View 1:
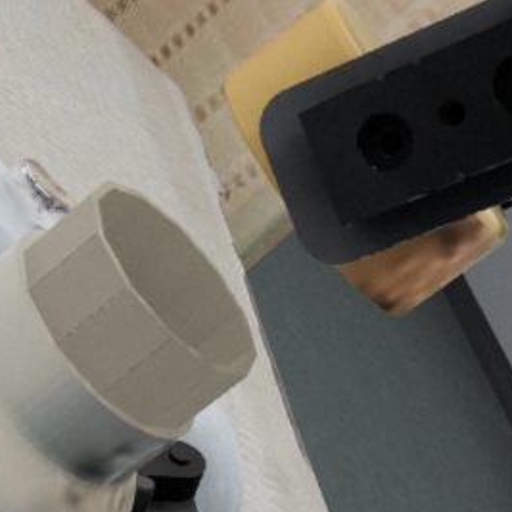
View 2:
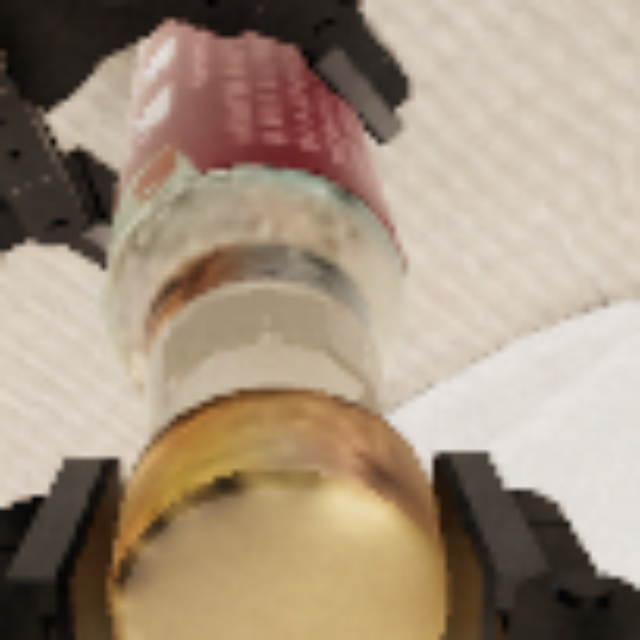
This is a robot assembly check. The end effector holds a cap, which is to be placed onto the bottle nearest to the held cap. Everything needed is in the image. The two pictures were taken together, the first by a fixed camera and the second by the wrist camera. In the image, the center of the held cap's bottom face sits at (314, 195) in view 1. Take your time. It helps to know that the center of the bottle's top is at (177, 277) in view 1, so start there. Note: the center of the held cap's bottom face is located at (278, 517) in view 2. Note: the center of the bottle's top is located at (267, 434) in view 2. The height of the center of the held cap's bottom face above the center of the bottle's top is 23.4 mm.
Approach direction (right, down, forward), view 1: [-0.73, 0.59, 0.35]
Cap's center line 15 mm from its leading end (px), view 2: (278, 594)
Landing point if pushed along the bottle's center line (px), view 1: (190, 295)
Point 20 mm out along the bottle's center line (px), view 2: (275, 521)
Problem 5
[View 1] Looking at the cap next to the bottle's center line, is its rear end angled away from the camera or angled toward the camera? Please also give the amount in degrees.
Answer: Away, 3 degrees
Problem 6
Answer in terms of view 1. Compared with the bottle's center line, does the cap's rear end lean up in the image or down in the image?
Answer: Down
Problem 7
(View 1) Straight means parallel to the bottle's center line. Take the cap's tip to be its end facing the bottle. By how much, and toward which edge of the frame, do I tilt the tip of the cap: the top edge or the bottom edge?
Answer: 2° toward the bottom edge
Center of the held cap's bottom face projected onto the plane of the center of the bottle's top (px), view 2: (268, 416)
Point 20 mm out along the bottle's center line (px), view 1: (282, 191)
